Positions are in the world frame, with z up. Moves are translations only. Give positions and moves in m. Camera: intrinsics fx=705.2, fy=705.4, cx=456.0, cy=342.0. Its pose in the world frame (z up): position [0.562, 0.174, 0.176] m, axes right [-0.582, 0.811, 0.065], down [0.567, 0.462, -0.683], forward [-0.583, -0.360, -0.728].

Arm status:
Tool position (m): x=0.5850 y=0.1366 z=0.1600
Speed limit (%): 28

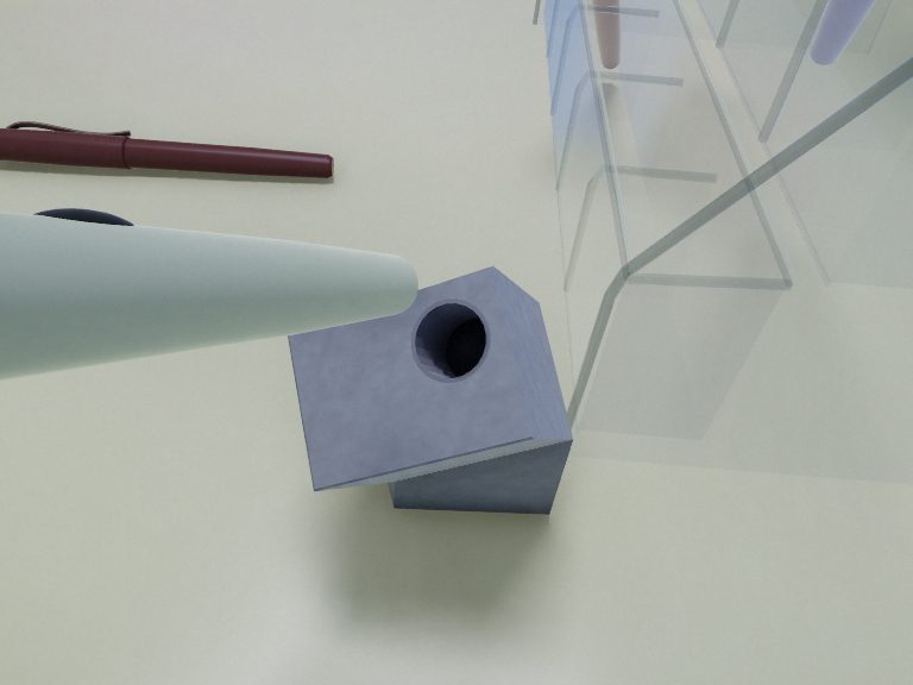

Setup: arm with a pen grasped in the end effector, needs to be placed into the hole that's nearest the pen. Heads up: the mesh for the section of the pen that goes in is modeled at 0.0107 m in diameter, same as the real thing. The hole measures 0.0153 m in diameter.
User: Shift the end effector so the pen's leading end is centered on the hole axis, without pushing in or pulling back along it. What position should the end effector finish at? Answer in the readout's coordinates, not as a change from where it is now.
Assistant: x=0.5888 y=0.1392 z=0.1566
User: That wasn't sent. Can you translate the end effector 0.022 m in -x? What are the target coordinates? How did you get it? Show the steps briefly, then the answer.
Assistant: Now at x=0.5850 y=0.1366 z=0.1600
Move by x=-0.0220 y=0.0000 z=0.0000
x: 0.5850 - 0.0220 = 0.5630
y: 0.1366 + 0.0000 = 0.1366
z: 0.1600 + 0.0000 = 0.1600
So: x=0.5630 y=0.1366 z=0.1600
